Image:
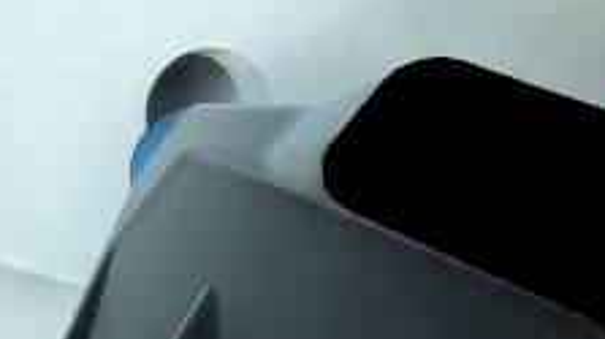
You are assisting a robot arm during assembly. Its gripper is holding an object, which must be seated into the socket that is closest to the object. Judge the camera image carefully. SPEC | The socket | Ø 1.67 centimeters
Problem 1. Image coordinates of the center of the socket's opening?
[212, 115]
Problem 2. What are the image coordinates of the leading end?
[192, 171]
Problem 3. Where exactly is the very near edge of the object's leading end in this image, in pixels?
[131, 153]
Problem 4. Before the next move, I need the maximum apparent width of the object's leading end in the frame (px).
128
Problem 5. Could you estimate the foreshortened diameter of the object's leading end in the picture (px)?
122
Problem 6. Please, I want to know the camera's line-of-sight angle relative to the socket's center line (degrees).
16
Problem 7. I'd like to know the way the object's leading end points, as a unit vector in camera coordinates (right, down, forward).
[-0.21, -0.05, 0.98]
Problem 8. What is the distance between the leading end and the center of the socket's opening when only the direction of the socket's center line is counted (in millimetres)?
1.2
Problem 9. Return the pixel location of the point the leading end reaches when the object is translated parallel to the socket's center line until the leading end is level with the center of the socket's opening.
[189, 170]
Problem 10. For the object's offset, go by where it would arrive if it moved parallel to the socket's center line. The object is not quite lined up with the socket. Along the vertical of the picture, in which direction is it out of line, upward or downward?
Downward
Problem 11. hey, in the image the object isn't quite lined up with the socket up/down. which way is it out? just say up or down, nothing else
down
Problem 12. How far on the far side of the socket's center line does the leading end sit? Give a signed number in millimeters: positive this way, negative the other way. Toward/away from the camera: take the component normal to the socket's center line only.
-0.8
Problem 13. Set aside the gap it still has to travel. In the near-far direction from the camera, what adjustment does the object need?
Move it farther from the camera.
